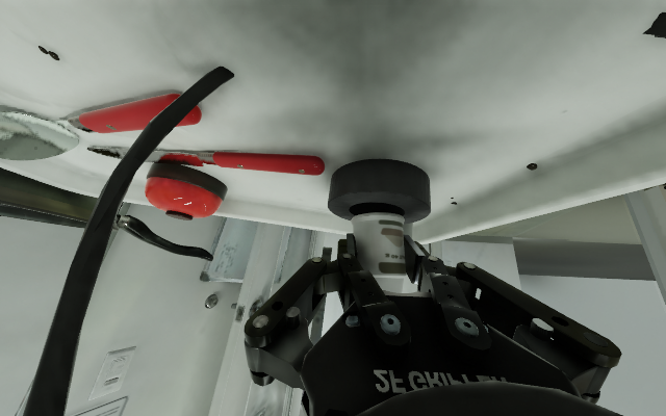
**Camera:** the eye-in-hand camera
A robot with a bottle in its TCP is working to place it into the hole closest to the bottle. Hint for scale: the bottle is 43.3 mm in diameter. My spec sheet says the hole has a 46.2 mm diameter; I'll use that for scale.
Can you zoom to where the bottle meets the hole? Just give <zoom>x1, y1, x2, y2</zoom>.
<zoom>300, 170, 450, 320</zoom>
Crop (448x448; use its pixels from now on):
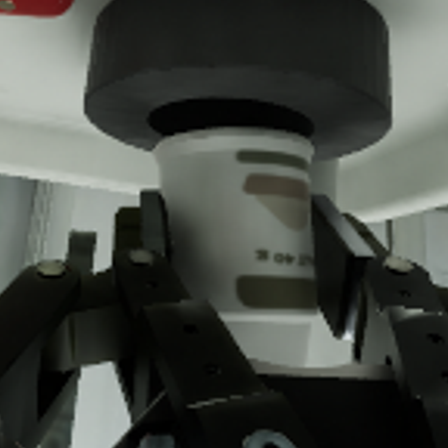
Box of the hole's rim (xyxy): [147, 97, 313, 150]
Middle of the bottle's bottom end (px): (230, 148)
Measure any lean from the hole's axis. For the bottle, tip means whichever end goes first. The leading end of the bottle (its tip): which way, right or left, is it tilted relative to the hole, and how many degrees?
Left, 5°
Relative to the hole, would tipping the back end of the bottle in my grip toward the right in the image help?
No
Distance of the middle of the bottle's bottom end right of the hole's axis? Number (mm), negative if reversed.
1.1
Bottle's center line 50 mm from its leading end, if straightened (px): (220, 335)
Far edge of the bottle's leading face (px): (229, 165)
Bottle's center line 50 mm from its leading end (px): (238, 337)
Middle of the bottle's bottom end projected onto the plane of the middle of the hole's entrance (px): (232, 127)
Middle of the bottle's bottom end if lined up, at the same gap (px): (227, 148)
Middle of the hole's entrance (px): (228, 127)
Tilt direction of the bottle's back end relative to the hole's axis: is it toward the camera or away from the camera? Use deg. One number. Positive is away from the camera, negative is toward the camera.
2
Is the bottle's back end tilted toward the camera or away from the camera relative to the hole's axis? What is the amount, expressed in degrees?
Away, 2°
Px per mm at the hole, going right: 3.6
